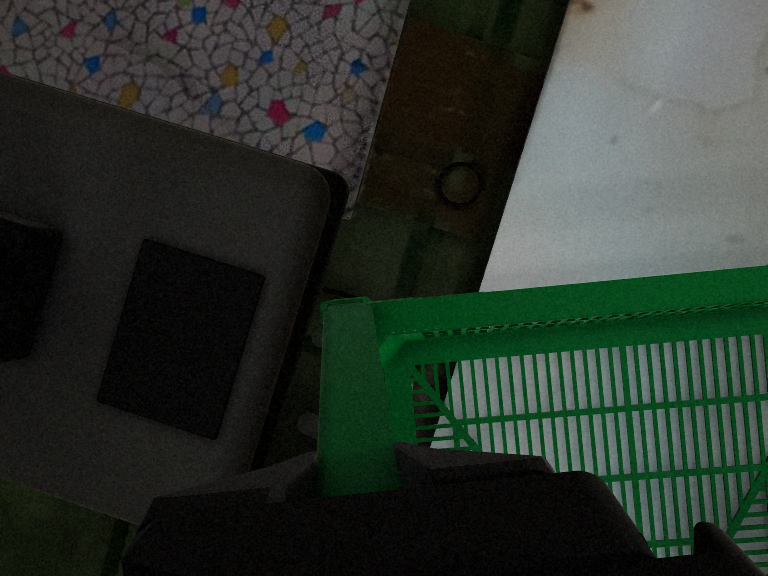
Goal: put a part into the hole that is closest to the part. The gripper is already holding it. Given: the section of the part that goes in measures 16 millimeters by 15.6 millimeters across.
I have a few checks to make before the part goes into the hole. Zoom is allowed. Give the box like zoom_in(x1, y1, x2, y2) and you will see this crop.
zoom_in(300, 270, 400, 370)
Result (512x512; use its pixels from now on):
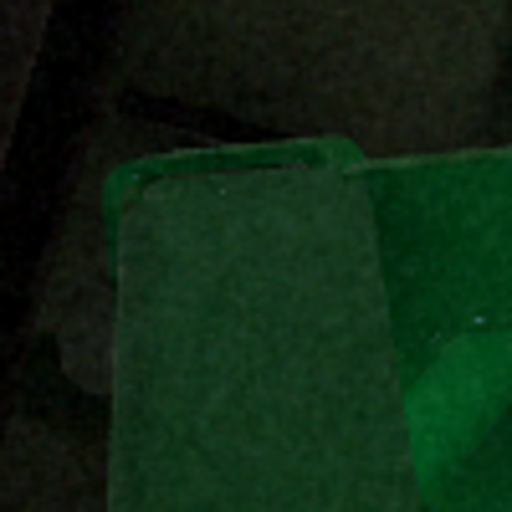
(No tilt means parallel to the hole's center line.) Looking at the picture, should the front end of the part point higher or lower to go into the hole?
lower
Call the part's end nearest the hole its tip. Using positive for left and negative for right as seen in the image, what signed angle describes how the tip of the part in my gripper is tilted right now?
8.0°
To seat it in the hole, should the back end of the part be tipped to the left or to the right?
left
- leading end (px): [248, 265]
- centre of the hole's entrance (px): [226, 270]
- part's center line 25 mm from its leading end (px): [254, 366]
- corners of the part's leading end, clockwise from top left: [142, 179], [340, 163], [354, 351], [158, 367]
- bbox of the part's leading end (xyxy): [142, 163, 354, 367]
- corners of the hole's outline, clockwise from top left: [117, 179], [316, 160], [335, 360], [137, 378]
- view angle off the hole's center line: 8.4°
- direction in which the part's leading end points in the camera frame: [-0.06, -0.25, 0.97]
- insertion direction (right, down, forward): [0.08, -0.02, 1.00]
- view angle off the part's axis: 17.2°
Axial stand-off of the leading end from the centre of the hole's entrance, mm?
Unclear when looking along the axis: roughly 0 to 23 mm. A look from the side would help.
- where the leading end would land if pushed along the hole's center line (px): [256, 261]
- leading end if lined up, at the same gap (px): [218, 274]
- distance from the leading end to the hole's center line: 3 mm
